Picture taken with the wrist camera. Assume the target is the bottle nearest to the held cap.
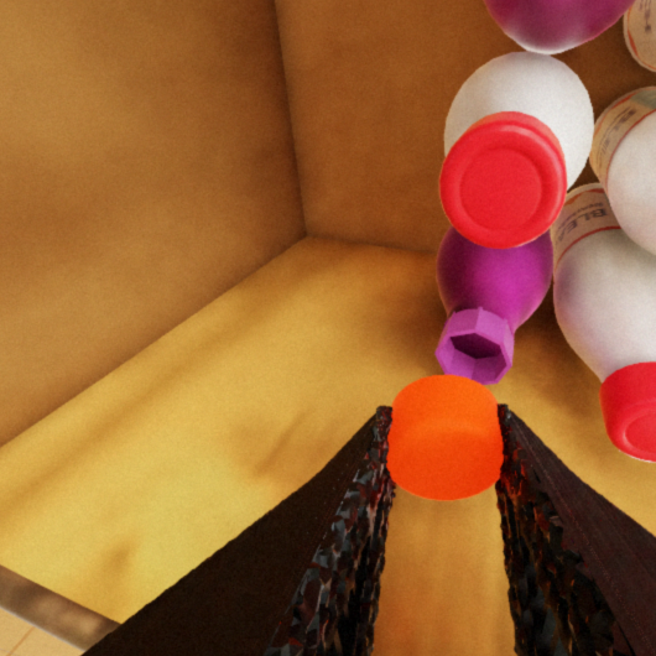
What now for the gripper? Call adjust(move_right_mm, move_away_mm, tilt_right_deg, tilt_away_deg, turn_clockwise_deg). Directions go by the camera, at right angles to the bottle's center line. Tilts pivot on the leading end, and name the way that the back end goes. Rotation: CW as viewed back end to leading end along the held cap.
adjust(3.8, -2.2, -12, 7, 0)
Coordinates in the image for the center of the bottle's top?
(472, 359)
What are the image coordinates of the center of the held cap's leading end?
(445, 417)
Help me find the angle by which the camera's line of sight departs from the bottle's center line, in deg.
43°
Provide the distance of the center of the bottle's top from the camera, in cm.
11.6 cm
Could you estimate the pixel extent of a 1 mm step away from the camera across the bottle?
2.3
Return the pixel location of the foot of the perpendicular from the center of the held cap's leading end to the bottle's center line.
(459, 415)
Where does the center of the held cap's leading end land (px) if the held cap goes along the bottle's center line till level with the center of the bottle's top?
(459, 361)
